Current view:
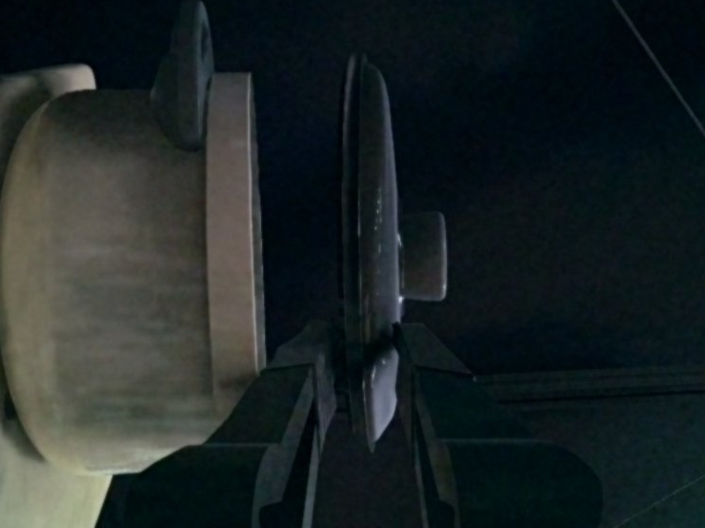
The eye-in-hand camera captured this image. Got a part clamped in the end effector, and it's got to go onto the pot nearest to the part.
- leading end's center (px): (352, 252)
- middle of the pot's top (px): (259, 274)
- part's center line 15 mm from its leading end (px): (401, 251)
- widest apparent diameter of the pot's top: 405 px
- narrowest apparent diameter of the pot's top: 10 px
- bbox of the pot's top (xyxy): [249, 72, 267, 477]
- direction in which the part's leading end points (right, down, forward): [-1.00, 0.02, 0.07]
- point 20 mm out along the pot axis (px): (327, 272)
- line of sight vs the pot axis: 88.6°
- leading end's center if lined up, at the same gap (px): (356, 270)
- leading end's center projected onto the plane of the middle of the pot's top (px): (259, 256)
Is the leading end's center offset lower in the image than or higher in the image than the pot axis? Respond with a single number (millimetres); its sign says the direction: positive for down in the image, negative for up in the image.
-5.5
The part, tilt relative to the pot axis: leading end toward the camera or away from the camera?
away
